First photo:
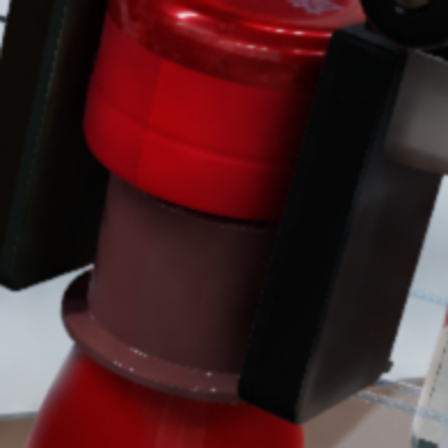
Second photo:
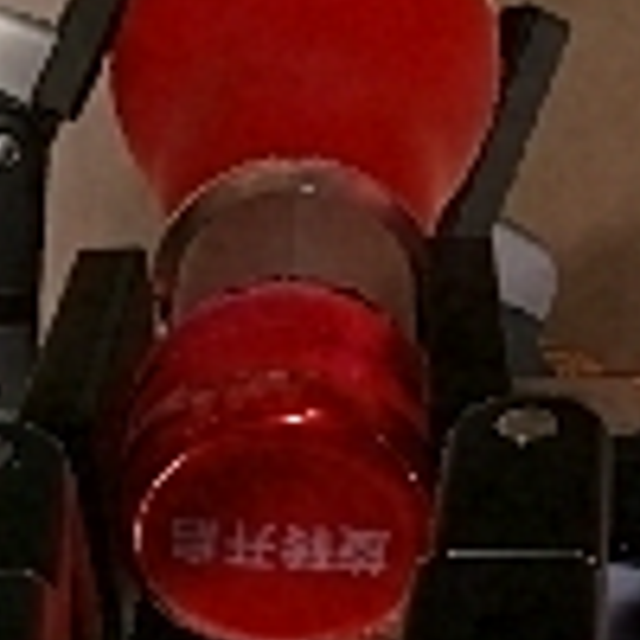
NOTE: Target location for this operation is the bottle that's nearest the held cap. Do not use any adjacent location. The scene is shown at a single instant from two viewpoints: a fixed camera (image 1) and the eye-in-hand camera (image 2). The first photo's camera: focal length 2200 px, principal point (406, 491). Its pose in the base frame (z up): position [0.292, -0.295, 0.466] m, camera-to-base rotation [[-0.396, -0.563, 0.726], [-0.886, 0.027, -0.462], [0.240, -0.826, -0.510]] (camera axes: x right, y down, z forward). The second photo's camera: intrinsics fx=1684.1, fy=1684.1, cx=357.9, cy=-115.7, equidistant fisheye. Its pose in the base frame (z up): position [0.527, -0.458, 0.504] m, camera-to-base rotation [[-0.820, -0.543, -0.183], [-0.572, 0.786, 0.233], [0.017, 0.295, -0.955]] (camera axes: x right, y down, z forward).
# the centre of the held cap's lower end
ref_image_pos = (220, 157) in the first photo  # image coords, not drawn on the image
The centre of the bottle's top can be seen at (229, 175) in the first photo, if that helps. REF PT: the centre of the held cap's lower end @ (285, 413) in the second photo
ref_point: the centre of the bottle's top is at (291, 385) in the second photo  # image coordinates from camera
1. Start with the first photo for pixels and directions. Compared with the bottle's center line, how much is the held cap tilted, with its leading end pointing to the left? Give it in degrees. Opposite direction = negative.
0
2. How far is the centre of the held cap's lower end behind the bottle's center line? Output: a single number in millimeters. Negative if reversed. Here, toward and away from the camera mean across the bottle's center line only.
-1.2
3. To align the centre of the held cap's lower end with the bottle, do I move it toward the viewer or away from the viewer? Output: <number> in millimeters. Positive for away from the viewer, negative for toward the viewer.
1.2
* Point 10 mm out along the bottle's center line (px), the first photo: (249, 86)
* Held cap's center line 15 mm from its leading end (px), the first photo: (250, 19)
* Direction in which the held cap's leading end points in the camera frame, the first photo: [-0.24, 0.83, 0.51]
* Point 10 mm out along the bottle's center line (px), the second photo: (289, 449)
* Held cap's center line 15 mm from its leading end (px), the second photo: (281, 514)
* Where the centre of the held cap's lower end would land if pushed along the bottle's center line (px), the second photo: (285, 400)
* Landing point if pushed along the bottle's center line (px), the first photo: (215, 177)
